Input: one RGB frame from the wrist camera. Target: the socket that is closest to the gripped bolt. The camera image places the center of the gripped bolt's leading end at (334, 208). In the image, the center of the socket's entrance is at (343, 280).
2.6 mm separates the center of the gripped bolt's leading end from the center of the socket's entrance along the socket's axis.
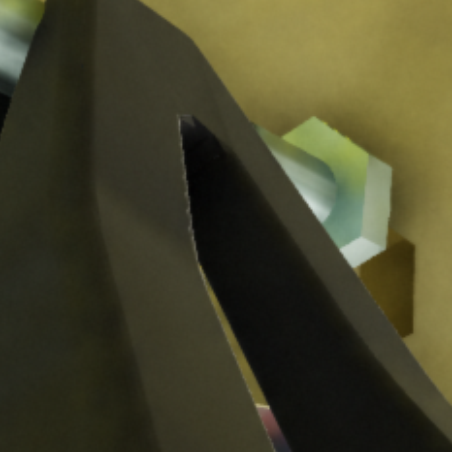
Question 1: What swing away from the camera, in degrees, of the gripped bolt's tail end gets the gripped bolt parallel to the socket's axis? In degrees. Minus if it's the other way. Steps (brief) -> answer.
Leading end at (334, 208)
30 mm back along its center line: (140, 109)
If it were straight, that would be at (228, 159)
The difference has a component of 106.1 px further from the camera
At about 11.49 px/mm, that's 106.1 / 11.49 = 9.2 mm
Its tail end leans asin(9.2 / 30) = 18° that way, so its leading end points nearer to the camera
So: -18
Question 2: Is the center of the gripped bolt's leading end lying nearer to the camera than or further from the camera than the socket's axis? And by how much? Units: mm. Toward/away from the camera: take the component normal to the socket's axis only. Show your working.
Leading end at (334, 208), socket at (343, 280)
Gap along the axis ≈ 2.6 mm
Pushed straight in, it lands at (342, 212)
Its miss has a component of 20.8 px further from the camera
Scale that way ≈ 10.17 px/mm
Offset = 20.8 / 10.17 = 2.0 mm
So: 2.0 mm further
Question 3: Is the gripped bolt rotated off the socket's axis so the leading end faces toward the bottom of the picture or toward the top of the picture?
Down
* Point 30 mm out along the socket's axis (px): (238, 250)
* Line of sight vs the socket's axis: 16°
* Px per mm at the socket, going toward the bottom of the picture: 10.7
